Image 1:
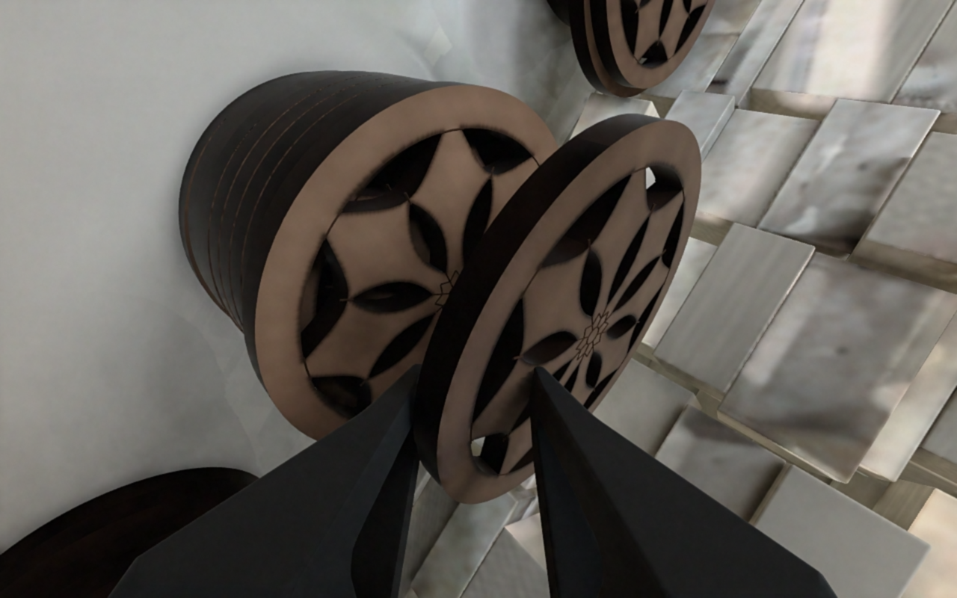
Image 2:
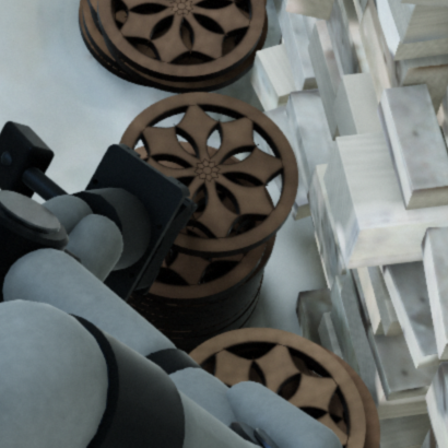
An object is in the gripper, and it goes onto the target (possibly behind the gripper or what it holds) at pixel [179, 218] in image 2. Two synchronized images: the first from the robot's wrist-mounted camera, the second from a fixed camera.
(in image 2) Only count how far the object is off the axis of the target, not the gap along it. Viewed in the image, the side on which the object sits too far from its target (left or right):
Right
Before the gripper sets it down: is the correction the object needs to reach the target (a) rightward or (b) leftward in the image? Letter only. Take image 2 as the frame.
b
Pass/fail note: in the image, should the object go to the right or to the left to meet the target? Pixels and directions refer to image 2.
To the left
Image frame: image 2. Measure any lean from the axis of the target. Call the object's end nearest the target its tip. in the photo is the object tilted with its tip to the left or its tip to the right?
left
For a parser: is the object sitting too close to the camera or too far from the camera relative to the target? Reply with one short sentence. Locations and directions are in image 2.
It is too far from the camera.
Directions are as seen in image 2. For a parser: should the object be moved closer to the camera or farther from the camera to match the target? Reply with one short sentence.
It should be moved closer to the camera.
